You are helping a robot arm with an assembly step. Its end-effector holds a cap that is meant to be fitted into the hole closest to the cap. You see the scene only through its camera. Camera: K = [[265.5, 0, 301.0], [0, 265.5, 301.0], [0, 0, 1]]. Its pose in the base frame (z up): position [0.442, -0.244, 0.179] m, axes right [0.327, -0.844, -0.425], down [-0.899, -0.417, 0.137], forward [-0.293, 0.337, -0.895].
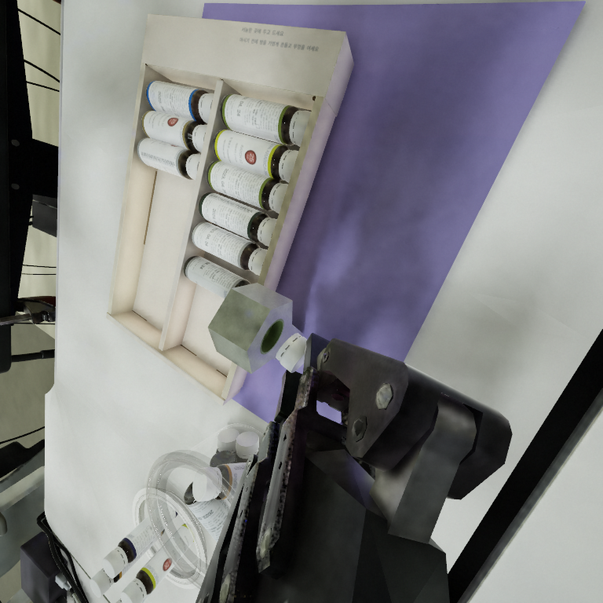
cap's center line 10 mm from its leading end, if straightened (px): [300, 353]
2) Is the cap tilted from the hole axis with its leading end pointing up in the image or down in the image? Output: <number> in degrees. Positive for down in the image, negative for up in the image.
-12
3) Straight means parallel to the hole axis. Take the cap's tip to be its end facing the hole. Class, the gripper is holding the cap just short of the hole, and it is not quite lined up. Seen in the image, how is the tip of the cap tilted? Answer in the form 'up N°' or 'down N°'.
up 12°
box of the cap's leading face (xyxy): [275, 332, 298, 358]
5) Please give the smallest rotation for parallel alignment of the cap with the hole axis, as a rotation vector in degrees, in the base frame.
[2, 0, 12]
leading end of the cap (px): [287, 345]
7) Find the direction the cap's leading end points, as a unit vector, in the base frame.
[0.21, 0.98, -0.04]
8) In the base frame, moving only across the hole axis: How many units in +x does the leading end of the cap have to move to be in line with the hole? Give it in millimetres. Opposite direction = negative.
0.3
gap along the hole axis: 11.6 mm
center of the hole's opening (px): [272, 336]
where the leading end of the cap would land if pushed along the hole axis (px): [272, 337]
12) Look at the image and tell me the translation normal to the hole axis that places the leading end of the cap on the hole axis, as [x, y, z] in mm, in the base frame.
[0.3, 0.0, 0.0]
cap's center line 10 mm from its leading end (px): [299, 356]
